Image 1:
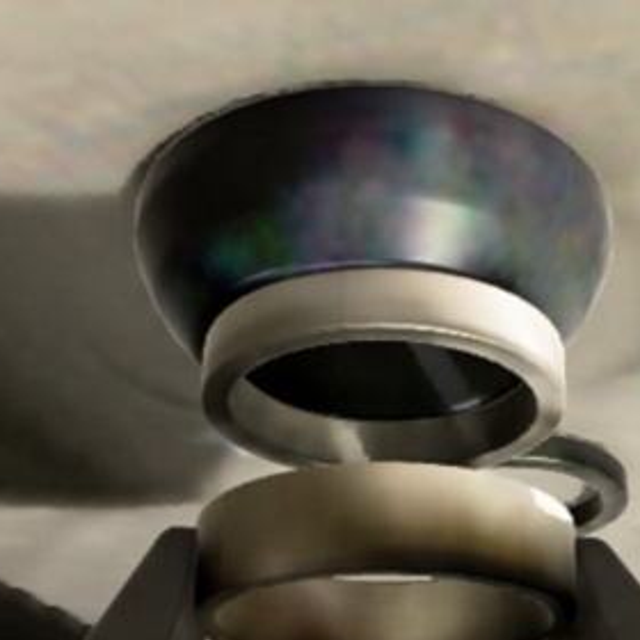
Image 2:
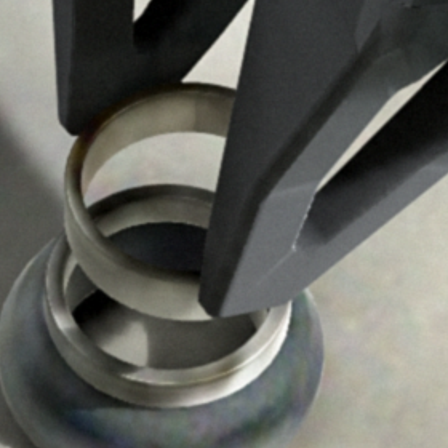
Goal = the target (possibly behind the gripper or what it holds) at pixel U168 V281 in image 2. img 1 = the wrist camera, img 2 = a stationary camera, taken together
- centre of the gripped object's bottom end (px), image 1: (385, 531)
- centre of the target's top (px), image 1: (383, 413)
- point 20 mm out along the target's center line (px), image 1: (380, 612)
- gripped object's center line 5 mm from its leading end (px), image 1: (384, 584)
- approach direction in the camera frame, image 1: [0.01, -0.91, 0.40]
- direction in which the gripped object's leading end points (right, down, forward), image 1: [0.00, -0.92, 0.39]
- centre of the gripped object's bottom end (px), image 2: (188, 218)
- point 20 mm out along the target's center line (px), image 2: (172, 195)
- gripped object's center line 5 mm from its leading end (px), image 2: (189, 196)
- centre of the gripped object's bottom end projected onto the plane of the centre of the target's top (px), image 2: (185, 273)
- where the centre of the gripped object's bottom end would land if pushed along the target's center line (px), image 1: (386, 400)
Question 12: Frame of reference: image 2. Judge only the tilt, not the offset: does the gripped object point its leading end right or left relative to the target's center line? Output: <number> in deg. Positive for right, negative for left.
0
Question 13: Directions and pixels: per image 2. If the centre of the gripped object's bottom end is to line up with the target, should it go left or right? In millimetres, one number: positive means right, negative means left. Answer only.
-2
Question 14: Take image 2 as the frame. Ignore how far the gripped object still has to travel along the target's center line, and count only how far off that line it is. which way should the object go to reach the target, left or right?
left
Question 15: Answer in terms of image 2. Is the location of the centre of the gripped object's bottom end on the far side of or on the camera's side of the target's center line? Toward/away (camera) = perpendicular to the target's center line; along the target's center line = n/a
far side
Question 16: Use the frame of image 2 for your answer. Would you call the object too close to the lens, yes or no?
No
